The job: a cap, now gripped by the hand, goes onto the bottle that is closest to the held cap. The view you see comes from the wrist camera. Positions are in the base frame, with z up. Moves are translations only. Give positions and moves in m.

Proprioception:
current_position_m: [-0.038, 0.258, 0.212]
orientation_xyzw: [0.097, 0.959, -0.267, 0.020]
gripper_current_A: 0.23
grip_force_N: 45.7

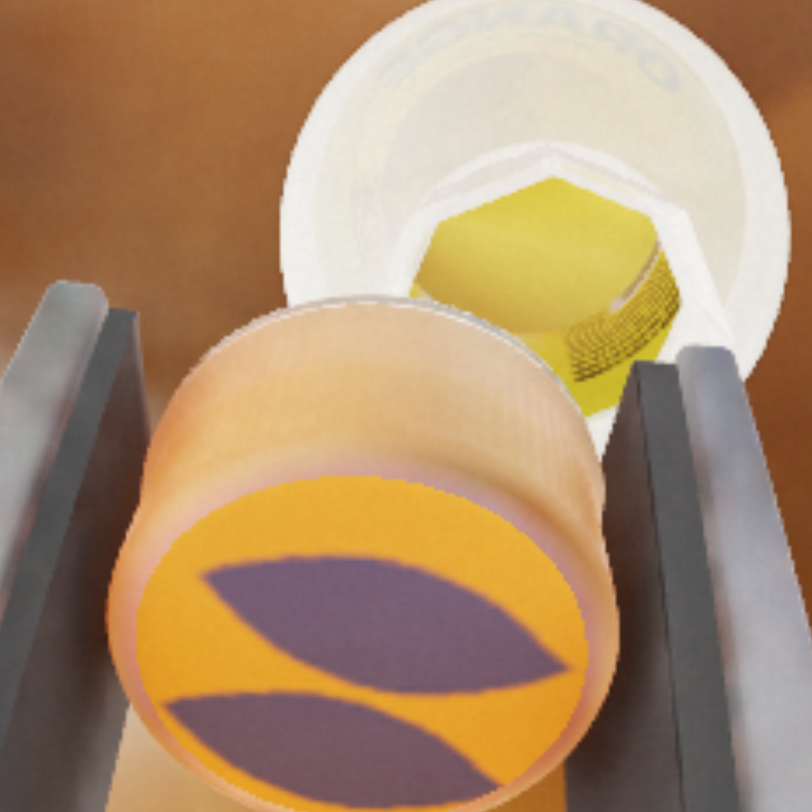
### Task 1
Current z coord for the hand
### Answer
0.212
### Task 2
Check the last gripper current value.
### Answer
0.23 A
